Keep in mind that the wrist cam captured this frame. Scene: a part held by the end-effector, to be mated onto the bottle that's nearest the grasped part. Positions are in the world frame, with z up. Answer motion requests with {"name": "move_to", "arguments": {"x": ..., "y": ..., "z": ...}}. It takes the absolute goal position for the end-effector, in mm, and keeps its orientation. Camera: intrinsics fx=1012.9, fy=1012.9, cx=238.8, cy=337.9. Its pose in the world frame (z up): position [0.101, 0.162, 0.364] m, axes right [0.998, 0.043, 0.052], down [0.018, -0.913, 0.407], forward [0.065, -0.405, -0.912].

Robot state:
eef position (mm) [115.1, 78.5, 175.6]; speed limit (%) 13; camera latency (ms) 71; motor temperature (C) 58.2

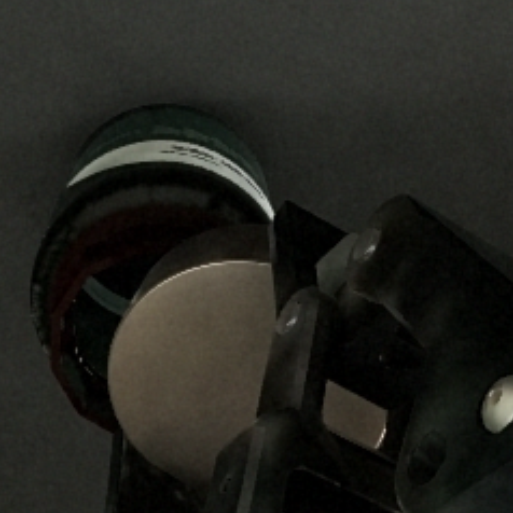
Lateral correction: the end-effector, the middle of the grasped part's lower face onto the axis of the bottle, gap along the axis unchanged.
{"name": "move_to", "arguments": {"x": 94.7, "y": 72.0, "z": 175.6}}
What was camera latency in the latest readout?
71 ms
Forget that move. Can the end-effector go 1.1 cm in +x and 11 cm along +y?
{"name": "move_to", "arguments": {"x": 126.1, "y": 188.5, "z": 175.6}}
